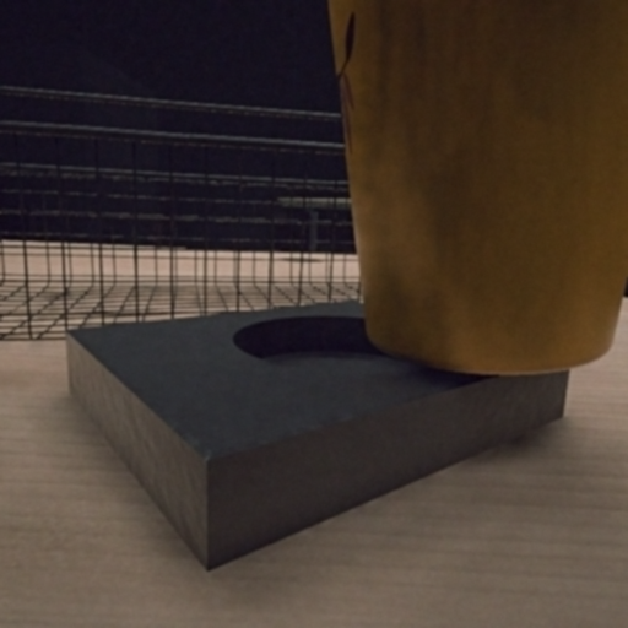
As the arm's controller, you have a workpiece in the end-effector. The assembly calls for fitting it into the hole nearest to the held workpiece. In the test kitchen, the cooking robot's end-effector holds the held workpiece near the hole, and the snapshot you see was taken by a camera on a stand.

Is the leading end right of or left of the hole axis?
Right
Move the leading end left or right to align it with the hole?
Left
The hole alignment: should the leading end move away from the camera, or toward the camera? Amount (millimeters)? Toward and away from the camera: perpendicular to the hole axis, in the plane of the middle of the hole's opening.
Away, 4.3 mm
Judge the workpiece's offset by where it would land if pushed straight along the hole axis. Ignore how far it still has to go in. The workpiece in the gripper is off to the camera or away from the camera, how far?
To the camera, 4.3 mm.
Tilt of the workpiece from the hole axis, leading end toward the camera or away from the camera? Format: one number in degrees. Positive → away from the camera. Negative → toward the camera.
+1
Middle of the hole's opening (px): (342, 338)
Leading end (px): (480, 340)
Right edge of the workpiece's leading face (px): (602, 342)
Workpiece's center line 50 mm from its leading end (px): (487, 138)
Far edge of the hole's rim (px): (355, 317)
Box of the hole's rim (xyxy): [232, 315, 454, 373]
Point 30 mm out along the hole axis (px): (348, 231)
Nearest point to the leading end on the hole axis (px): (343, 325)
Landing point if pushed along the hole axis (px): (479, 354)
